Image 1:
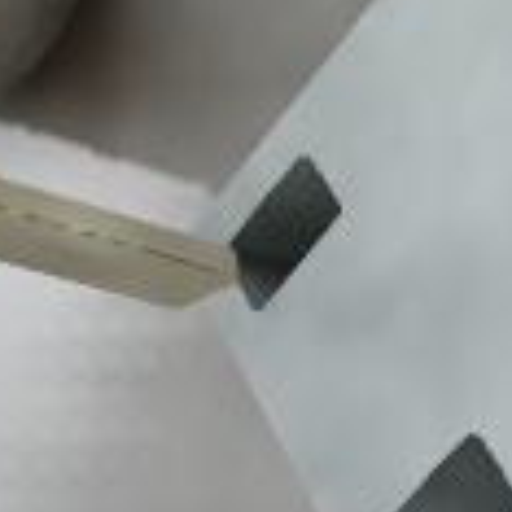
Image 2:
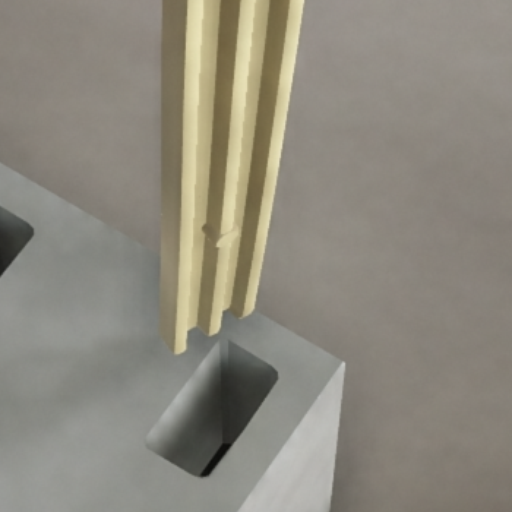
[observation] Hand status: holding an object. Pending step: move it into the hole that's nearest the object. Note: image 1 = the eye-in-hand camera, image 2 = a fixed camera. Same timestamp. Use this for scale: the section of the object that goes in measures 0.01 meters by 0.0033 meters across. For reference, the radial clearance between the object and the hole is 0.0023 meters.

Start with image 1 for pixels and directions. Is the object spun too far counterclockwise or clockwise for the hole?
Clockwise
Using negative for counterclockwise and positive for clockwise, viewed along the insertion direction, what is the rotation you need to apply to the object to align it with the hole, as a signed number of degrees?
-24°
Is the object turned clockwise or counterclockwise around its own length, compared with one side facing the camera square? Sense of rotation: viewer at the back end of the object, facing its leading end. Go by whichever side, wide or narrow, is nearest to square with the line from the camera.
Counterclockwise
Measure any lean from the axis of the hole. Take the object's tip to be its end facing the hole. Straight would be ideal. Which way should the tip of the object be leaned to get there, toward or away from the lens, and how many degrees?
Away from the lens, 3°
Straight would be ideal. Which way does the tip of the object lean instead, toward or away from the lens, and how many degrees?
Toward the lens, 3°
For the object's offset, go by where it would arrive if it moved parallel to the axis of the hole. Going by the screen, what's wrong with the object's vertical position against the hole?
It's low
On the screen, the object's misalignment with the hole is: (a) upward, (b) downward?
(b) downward
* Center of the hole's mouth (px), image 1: (280,231)
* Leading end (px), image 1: (206,279)
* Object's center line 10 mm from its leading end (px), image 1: (119,253)
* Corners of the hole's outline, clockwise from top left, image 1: (305,146), (344,210), (255,316), (220,251)
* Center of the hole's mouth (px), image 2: (213,408)
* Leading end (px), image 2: (206,324)
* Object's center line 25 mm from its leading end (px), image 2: (218,211)
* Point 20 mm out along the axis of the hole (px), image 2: (210,315)
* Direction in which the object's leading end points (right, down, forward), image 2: [-0.13, 0.46, 0.88]
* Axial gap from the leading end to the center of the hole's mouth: 8 mm
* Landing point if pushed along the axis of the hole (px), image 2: (208,360)
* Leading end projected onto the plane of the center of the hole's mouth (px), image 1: (272,290)
